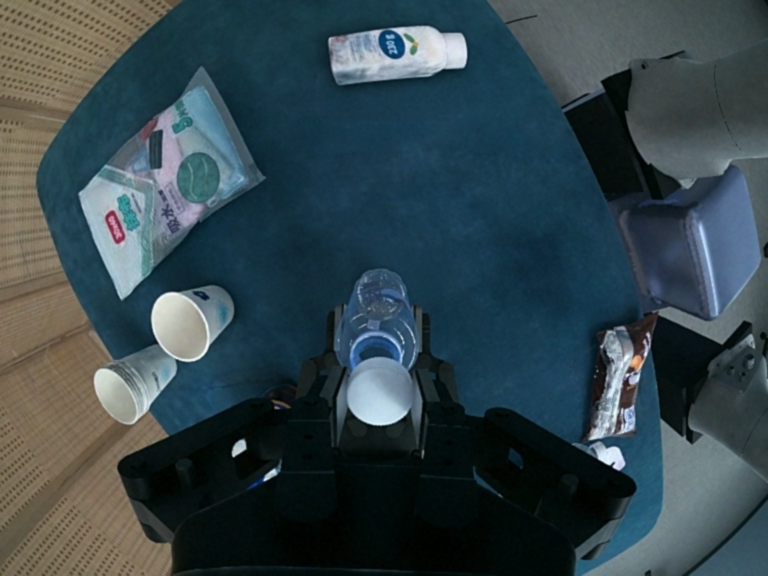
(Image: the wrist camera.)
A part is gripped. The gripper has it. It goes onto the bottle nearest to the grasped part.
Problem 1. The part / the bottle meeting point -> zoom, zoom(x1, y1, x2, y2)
zoom(320, 310, 440, 430)
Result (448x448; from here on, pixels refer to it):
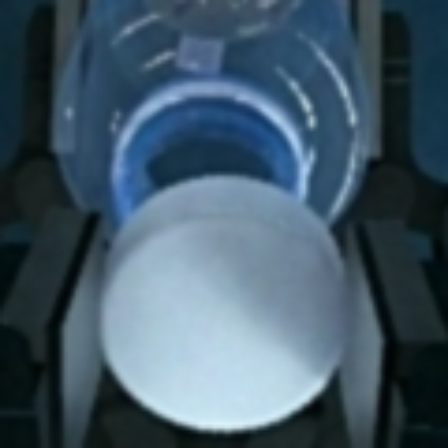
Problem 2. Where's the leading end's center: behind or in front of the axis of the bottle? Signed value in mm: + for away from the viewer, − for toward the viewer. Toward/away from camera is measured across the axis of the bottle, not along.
-3
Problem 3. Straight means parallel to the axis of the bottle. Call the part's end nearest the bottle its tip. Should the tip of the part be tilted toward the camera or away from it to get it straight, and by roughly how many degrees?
Toward the camera, 4°
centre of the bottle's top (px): [207, 210]
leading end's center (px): [224, 287]
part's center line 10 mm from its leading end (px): [222, 320]
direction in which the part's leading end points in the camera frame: [0.01, -0.14, 0.99]
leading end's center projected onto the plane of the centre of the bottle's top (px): [227, 193]
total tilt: 5°
